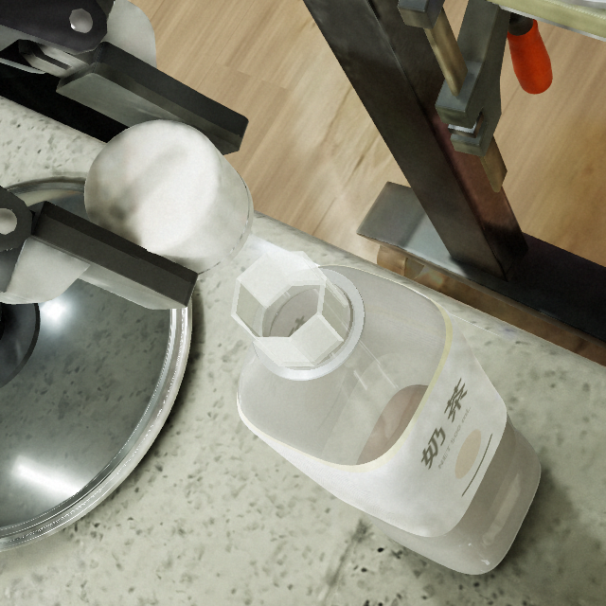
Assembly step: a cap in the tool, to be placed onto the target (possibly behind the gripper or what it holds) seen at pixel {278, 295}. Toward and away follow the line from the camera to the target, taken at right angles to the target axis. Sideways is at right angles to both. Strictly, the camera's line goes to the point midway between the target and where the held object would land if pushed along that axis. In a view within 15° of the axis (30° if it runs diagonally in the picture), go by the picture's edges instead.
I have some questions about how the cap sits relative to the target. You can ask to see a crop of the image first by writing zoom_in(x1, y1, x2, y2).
zoom_in(100, 80, 400, 380)
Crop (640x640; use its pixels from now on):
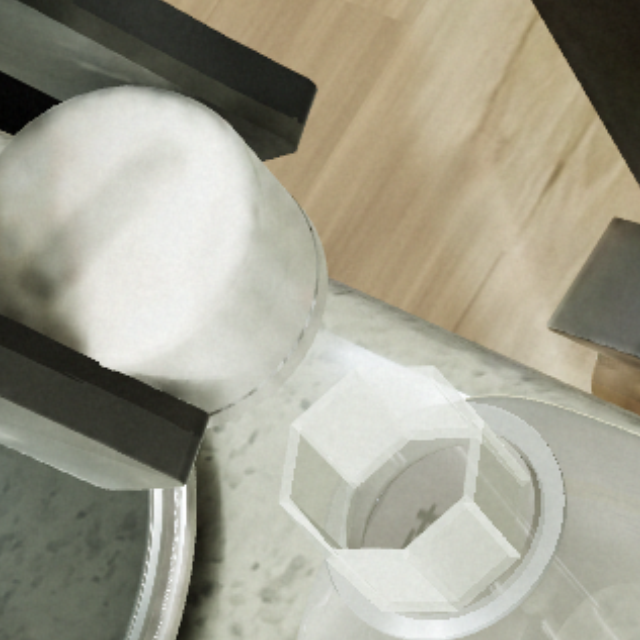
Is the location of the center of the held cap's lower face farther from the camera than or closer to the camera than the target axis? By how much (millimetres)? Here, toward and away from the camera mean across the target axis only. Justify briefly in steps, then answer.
Bottom at (187, 298), target at (380, 460)
Gap along the axis ≈ 36.4 mm
Pushed straight on, it lands at (315, 433)
Its miss has a component of 64.7 px farther from the camera
Scale that way ≈ 7.15 px/mm
Offset = 64.7 / 7.15 = 9.0 mm
Answer: 9.0 mm farther
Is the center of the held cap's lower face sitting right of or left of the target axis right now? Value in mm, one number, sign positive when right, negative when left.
-3.4
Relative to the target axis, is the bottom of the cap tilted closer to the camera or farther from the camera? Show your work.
Bottom at (187, 298)
20 mm back along its center line: (121, 229)
If it were straight, that would be at (102, 210)
The difference has a component of 24.7 px closer to the camera
At about 7.86 px/mm, that's 24.7 / 7.86 = 3.1 mm
Its top leans asin(3.1 / 20) = 9° that way, so its bottom points farther from the camera
Answer: Farther
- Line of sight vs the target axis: 31°
